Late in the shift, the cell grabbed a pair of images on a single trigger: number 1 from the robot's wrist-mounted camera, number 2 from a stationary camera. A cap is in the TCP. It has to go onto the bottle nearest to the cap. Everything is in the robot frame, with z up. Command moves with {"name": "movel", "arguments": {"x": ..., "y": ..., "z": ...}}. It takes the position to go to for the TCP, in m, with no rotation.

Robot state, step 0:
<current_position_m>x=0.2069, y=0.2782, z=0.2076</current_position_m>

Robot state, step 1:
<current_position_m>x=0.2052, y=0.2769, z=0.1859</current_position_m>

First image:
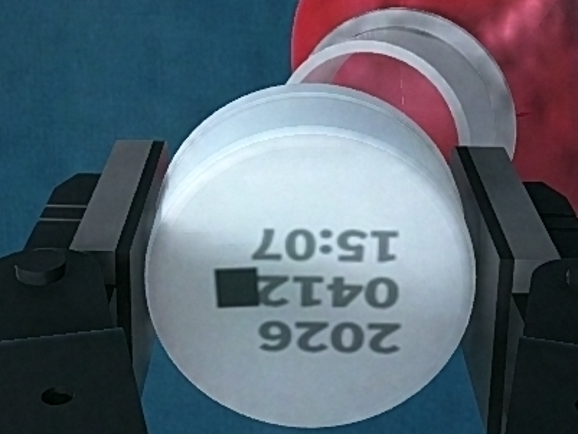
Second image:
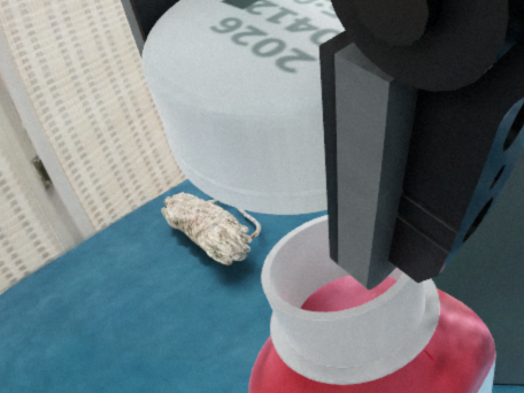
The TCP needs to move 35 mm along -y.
{"name": "movel", "arguments": {"x": 0.2052, "y": 0.2419, "z": 0.1859}}
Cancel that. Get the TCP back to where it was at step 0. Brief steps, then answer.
Now at x=0.2052, y=0.2769, z=0.1859
Move by x=0.0017, y=0.0013, z=0.0217
x: 0.2052 + 0.0017 = 0.2069
y: 0.2769 + 0.0013 = 0.2782
z: 0.1859 + 0.0217 = 0.2076
So: {"name": "movel", "arguments": {"x": 0.2069, "y": 0.2782, "z": 0.2076}}
